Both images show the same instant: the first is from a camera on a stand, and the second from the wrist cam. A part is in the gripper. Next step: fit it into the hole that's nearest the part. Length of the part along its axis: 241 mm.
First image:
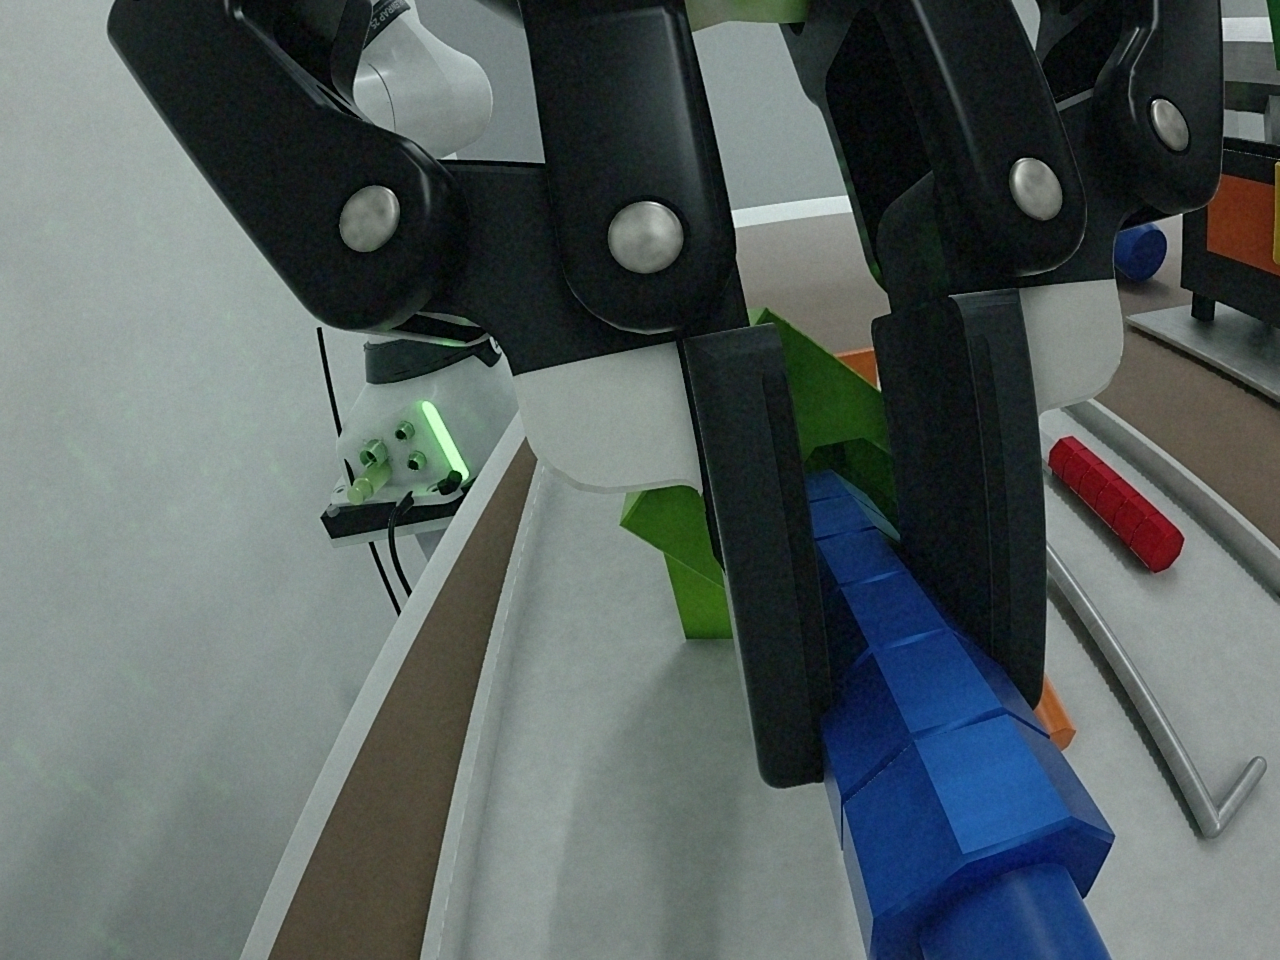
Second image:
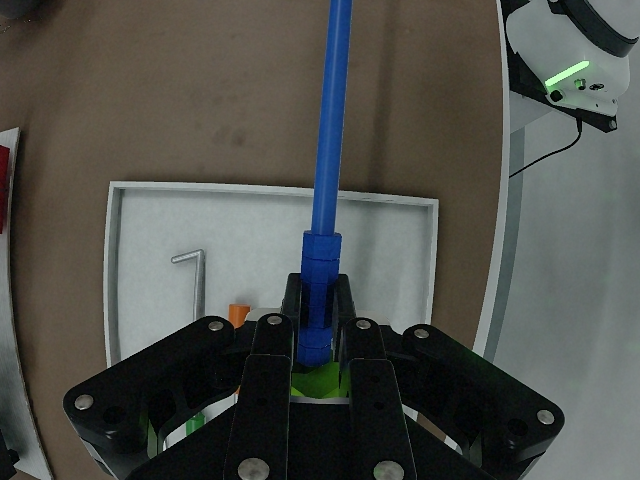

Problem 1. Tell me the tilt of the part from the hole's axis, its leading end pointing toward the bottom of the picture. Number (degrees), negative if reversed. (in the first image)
-4

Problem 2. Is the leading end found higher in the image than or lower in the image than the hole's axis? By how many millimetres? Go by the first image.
Lower, 2.6 mm

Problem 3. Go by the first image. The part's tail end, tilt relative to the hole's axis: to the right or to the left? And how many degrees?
0°

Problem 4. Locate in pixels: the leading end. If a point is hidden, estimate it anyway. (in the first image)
(813, 526)

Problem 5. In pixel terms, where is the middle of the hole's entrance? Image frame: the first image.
(850, 505)

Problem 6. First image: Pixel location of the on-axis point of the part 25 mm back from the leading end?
(863, 622)

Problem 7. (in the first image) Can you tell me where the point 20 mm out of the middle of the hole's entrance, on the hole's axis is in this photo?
(899, 559)

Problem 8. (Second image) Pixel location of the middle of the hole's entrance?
(299, 361)

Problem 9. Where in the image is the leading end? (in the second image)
(312, 358)

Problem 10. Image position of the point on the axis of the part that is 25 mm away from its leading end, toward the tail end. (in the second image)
(316, 310)

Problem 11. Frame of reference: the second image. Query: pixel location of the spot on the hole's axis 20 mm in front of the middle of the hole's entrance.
(300, 325)

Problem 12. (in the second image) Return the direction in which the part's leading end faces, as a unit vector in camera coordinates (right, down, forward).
[-0.08, 0.98, 0.17]

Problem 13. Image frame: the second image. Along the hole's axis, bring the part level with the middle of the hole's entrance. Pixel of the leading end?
(311, 360)

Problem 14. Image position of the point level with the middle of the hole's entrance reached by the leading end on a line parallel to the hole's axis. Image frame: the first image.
(811, 523)
